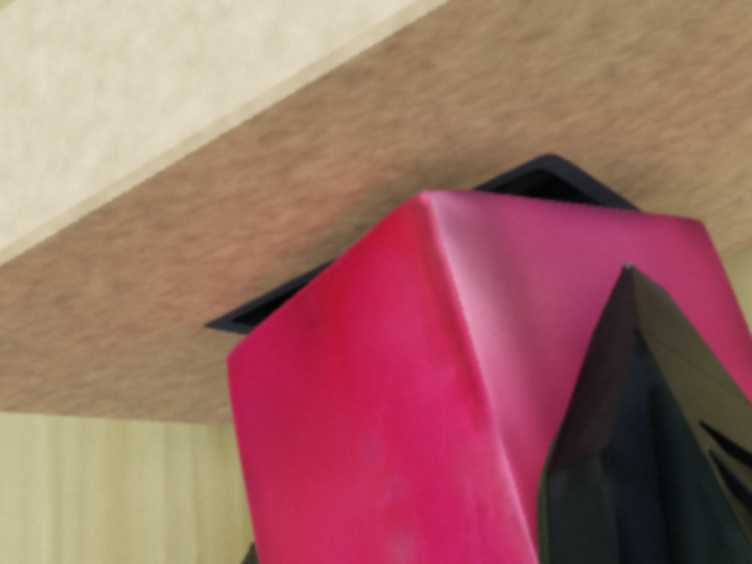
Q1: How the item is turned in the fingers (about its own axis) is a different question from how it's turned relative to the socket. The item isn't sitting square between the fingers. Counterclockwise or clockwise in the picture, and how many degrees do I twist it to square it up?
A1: Clockwise, 7.4°

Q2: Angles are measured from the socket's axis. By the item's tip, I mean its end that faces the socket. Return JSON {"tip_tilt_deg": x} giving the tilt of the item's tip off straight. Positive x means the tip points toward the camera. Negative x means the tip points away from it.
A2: {"tip_tilt_deg": -3.0}

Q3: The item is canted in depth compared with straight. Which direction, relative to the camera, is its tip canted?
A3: Away from the camera

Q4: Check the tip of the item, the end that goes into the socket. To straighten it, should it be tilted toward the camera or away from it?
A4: Toward the camera

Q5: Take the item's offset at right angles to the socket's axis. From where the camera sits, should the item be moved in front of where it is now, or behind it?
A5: behind

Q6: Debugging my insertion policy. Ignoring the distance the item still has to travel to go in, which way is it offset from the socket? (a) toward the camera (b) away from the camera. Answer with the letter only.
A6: a

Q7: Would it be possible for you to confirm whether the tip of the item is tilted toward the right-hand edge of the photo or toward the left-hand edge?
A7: It is tilted toward the right-hand edge.

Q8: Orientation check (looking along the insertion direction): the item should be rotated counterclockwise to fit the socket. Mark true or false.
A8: False
